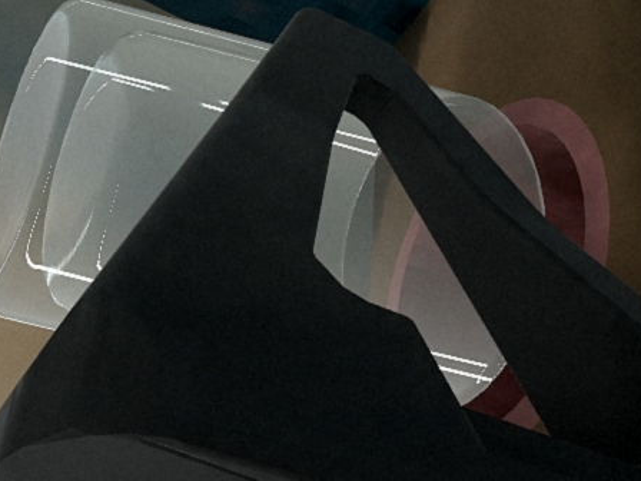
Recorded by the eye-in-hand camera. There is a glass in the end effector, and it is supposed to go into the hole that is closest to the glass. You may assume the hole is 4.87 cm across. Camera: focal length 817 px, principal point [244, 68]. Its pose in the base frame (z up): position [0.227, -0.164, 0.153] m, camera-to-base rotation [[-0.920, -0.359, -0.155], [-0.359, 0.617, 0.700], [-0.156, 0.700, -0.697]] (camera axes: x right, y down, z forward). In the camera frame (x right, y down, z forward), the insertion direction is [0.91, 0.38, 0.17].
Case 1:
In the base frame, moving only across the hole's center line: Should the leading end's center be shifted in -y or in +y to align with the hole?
+y
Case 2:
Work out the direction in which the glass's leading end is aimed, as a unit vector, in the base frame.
[-0.97, 0.13, -0.20]
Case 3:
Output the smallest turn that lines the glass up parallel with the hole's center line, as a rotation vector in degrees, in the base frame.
[0, 12, 6]
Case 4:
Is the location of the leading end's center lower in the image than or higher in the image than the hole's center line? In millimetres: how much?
higher, 0.6 mm
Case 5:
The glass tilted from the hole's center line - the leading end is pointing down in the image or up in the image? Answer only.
up
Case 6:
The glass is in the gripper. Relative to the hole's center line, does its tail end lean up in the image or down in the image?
down
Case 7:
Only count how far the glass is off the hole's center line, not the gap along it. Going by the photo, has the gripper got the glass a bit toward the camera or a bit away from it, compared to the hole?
A bit toward the camera, 0.9 mm.
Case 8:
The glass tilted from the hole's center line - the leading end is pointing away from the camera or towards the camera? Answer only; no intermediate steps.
away
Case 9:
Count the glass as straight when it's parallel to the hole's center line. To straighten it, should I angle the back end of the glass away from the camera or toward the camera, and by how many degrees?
Away from the camera, 12 degrees
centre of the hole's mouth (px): [476, 271]
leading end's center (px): [427, 247]
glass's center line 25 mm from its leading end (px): [286, 211]
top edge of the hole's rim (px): [526, 123]
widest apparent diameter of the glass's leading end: 323 px
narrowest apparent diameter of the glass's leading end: 205 px
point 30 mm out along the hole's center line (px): [302, 203]
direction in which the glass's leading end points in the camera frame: [0.88, 0.28, 0.38]
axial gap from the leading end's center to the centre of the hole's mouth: 9.4 mm
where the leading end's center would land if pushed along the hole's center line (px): [480, 268]
